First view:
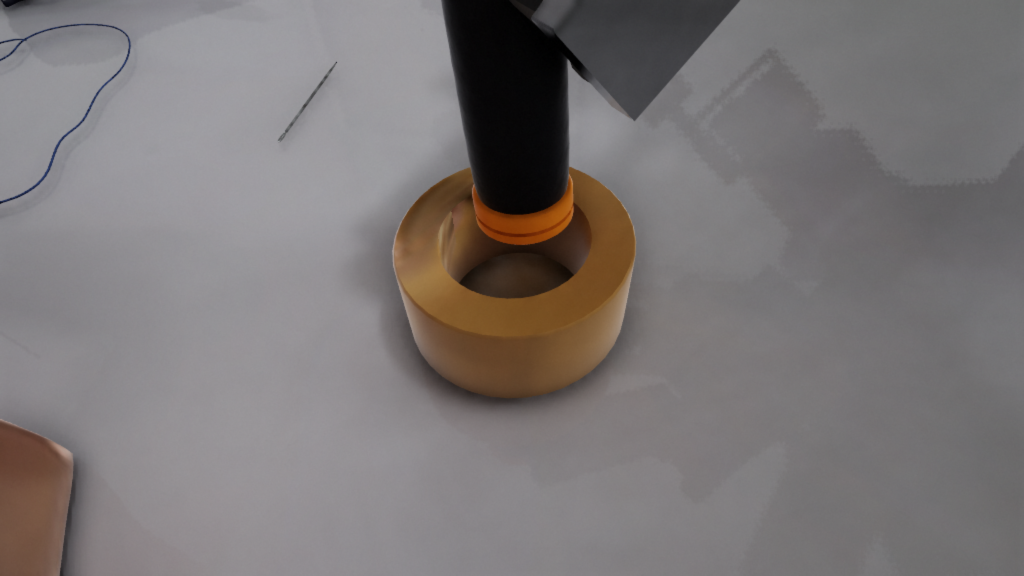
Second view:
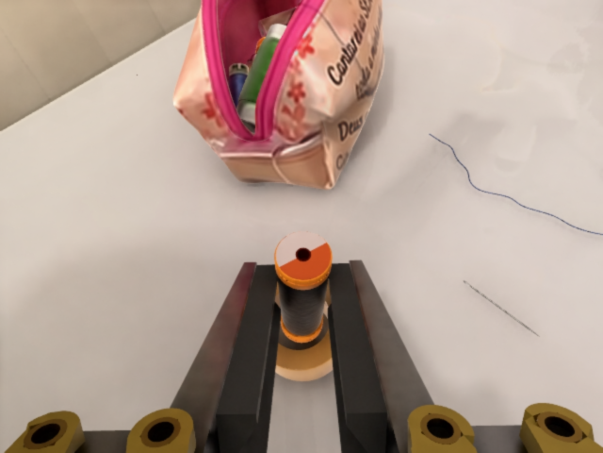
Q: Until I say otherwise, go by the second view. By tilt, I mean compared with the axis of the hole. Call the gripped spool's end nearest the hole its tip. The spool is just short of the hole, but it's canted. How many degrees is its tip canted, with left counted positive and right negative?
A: +5.4°
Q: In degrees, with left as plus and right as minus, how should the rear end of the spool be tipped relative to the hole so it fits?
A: +5.4°
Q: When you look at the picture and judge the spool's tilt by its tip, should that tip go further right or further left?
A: The tip should go further right.
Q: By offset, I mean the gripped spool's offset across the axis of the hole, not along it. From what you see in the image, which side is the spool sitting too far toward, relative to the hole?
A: The right
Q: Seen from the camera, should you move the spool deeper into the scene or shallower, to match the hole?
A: Deeper
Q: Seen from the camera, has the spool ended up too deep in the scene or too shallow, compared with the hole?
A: Too shallow
